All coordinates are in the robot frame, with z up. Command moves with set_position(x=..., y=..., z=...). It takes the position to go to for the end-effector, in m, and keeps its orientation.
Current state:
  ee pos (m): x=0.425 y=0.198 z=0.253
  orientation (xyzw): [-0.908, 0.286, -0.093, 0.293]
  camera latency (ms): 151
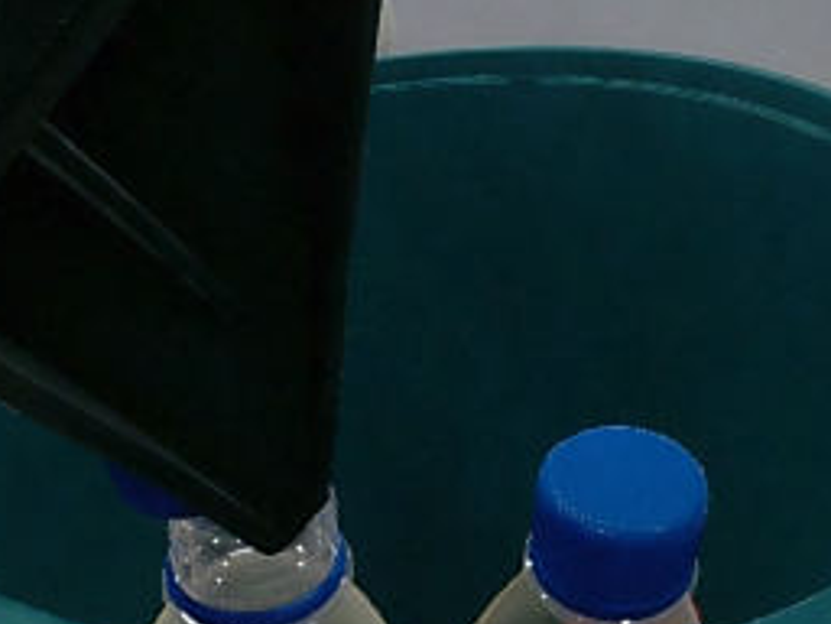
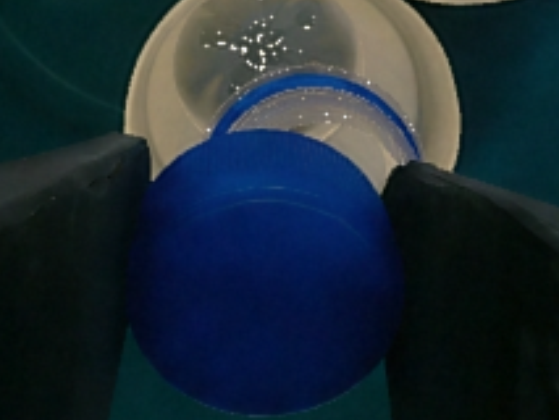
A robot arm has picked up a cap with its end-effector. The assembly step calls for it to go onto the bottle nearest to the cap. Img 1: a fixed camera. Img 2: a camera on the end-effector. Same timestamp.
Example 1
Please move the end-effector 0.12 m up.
set_position(x=0.425, y=0.198, z=0.373)

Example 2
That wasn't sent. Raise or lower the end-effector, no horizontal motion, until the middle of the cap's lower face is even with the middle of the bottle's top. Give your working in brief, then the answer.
Now at x=0.425 y=0.198 z=0.253
Move by x=0.000 y=0.000 z=-0.006
x: 0.425 + 0.000 = 0.425
y: 0.198 + 0.000 = 0.198
z: 0.253 - 0.006 = 0.247
Final answer: set_position(x=0.425, y=0.198, z=0.247)
